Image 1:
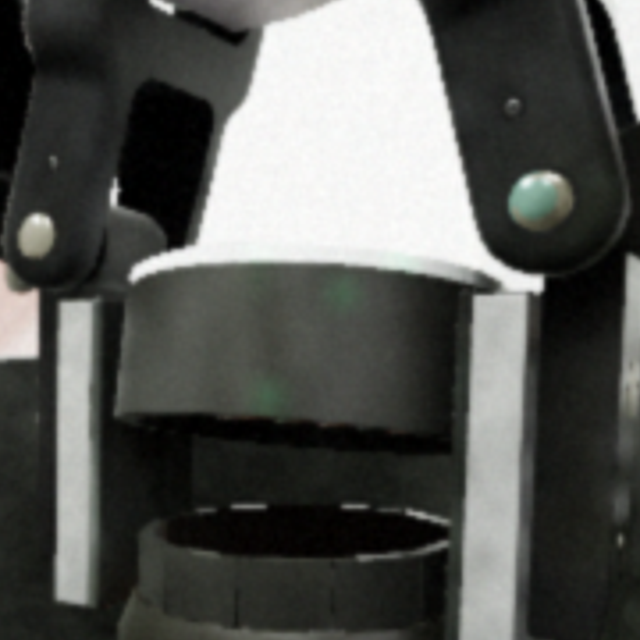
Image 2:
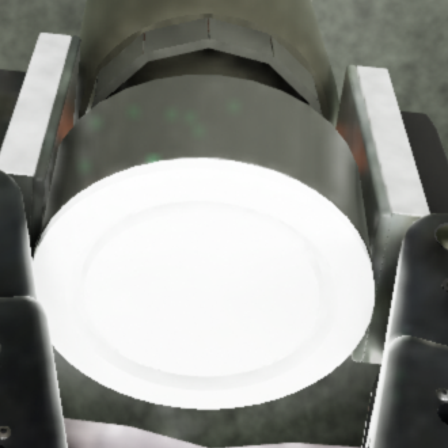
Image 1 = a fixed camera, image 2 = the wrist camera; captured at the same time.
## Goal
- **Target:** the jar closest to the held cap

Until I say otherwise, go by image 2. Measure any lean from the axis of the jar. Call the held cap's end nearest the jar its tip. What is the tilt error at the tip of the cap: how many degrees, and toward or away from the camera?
10.6° toward the camera

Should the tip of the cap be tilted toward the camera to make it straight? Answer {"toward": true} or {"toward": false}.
{"toward": false}

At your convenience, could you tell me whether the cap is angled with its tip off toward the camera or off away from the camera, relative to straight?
Toward

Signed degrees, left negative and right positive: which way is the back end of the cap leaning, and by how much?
-3.2°
